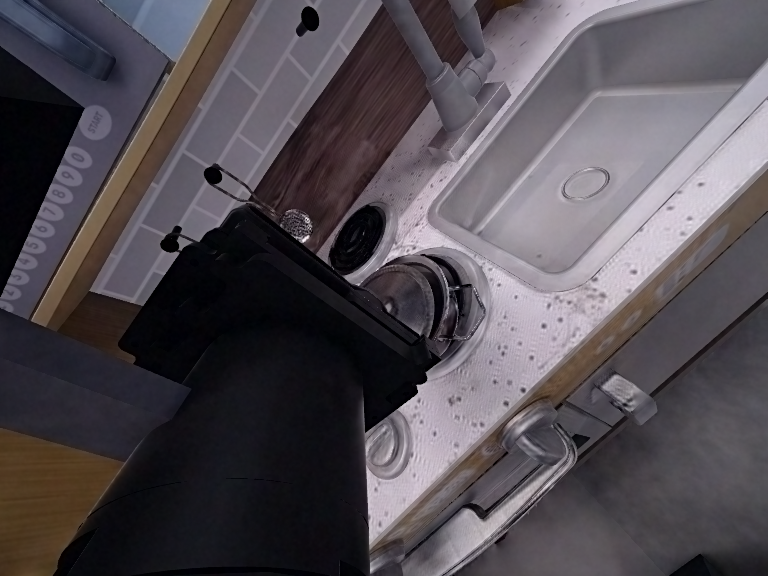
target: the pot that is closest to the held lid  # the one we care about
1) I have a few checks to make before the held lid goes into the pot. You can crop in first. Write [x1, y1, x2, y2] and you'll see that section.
[250, 180, 490, 420]
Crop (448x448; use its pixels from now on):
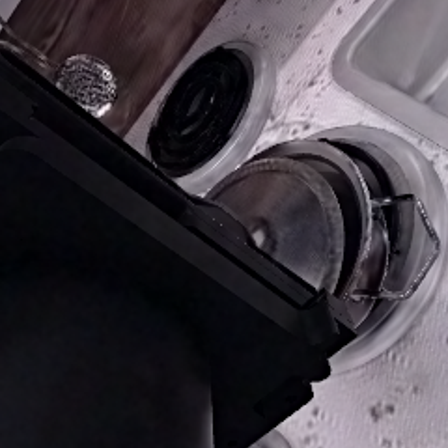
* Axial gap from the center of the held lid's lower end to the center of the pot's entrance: 6.4 mm
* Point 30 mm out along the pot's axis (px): (217, 215)
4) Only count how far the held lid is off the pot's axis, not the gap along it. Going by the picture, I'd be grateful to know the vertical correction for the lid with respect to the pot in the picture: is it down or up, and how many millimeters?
Up, 10.0 mm
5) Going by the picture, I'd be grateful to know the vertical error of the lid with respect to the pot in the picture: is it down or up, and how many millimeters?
Down, 10.0 mm
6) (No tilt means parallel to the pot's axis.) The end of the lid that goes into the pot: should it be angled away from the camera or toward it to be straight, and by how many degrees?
Toward the camera, 3°
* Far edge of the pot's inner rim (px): (205, 212)
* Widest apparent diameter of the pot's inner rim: 225 px
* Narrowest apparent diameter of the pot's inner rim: 159 px
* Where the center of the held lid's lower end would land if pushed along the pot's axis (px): (255, 262)
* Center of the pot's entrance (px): (265, 241)
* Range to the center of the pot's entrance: 21.4 cm
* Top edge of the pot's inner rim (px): (314, 143)
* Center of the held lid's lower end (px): (245, 257)
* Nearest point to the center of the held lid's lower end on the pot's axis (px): (255, 236)
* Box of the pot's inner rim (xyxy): [188, 142, 364, 355]
